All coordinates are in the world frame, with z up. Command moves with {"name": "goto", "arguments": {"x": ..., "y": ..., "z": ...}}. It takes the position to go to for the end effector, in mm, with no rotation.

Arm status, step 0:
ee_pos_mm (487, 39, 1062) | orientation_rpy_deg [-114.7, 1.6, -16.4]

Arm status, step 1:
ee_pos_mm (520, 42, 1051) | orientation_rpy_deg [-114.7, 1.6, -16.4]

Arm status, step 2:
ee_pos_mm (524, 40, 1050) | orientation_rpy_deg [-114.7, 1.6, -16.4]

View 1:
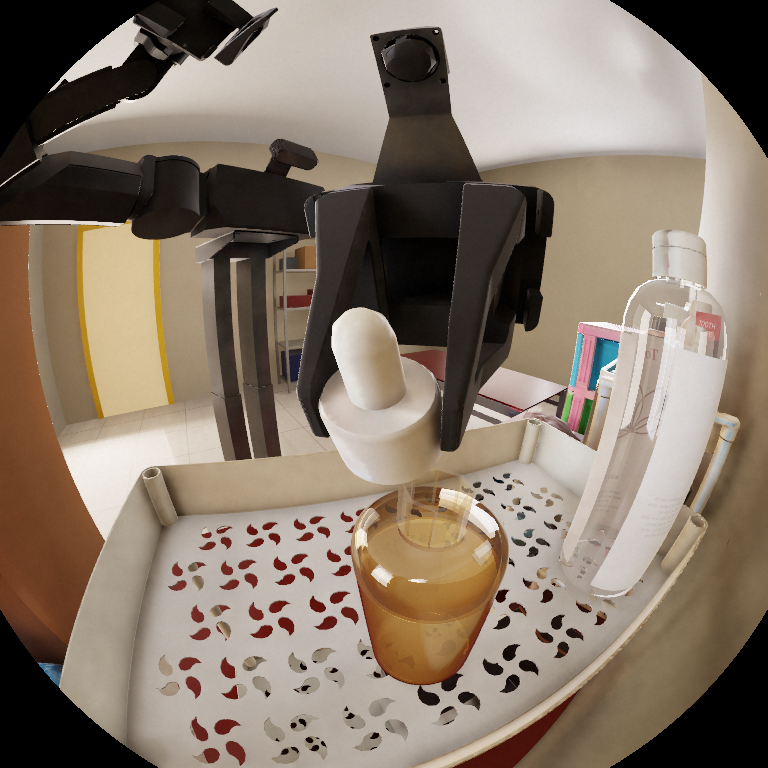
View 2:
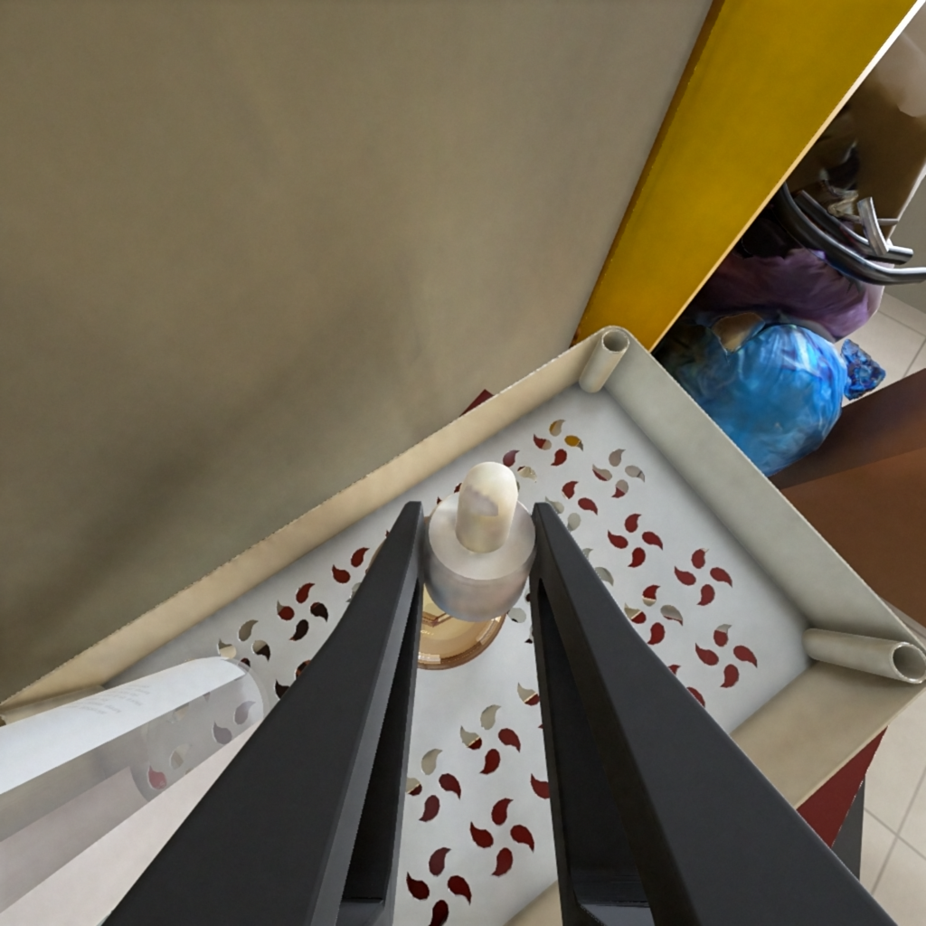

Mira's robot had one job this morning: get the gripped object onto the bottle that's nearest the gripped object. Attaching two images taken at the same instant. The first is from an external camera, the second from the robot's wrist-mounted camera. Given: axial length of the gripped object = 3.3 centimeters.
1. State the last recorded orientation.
[-114.7, 1.6, -16.4]
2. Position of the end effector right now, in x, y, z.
(524, 40, 1050)
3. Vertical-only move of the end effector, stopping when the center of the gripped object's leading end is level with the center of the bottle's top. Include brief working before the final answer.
Now at (524, 40, 1050)
Move by (0, 0, -15)
x: 524 + 0 = 524
y: 40 + 0 = 40
z: 1050 - 15 = 1035
=> {"name": "goto", "arguments": {"x": 524, "y": 40, "z": 1035}}
